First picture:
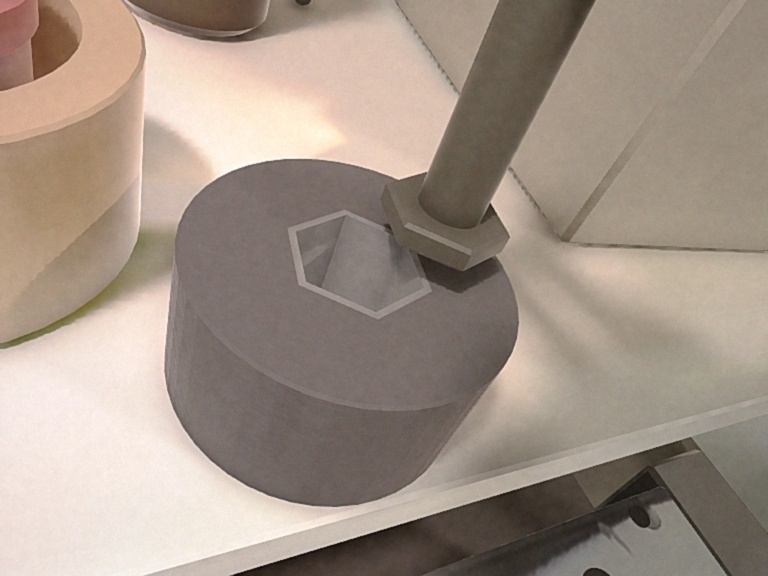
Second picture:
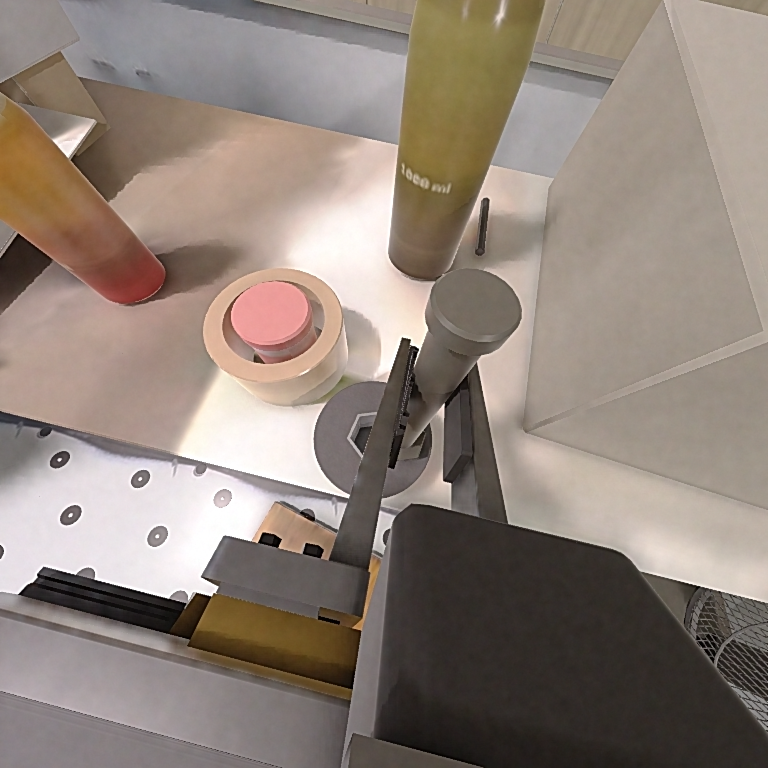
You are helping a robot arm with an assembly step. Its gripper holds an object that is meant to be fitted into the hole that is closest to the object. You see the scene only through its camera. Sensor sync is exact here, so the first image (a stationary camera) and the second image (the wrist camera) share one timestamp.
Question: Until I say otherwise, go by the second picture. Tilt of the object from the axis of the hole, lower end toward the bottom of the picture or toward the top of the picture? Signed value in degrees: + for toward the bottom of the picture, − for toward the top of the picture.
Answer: 1
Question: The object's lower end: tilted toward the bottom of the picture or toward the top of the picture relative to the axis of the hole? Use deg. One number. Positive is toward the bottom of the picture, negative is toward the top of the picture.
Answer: 1
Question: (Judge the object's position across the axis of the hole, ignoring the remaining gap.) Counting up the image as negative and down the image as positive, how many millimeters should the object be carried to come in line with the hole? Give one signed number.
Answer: -5 mm
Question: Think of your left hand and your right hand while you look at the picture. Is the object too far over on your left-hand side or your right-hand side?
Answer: It's too far over on the right-hand side.
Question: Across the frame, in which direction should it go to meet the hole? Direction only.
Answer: left
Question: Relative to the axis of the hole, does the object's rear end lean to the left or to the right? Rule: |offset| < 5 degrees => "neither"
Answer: neither
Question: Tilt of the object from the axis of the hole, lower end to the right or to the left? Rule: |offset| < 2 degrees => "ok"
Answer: ok
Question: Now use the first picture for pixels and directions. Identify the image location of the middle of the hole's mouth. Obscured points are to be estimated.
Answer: (359, 259)
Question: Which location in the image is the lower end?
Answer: (439, 228)
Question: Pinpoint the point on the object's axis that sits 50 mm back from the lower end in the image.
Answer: (530, 39)
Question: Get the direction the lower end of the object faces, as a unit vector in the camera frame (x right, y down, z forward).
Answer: [-0.31, 0.70, 0.64]
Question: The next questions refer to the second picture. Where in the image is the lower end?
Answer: (401, 438)
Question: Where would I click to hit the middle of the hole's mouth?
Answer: (373, 434)
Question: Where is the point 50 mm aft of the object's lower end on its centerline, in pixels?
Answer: (414, 416)
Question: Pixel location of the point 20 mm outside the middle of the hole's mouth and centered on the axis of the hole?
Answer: (374, 428)
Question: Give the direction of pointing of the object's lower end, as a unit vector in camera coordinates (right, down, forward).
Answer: [-0.08, 0.42, 0.91]
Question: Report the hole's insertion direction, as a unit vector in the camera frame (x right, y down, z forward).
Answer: [-0.07, 0.40, 0.91]
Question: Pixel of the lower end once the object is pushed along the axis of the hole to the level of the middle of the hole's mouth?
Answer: (399, 441)
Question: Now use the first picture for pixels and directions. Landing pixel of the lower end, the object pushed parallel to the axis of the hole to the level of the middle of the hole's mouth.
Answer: (425, 257)
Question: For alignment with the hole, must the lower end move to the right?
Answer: No
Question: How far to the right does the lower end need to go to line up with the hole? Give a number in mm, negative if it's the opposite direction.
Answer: -16
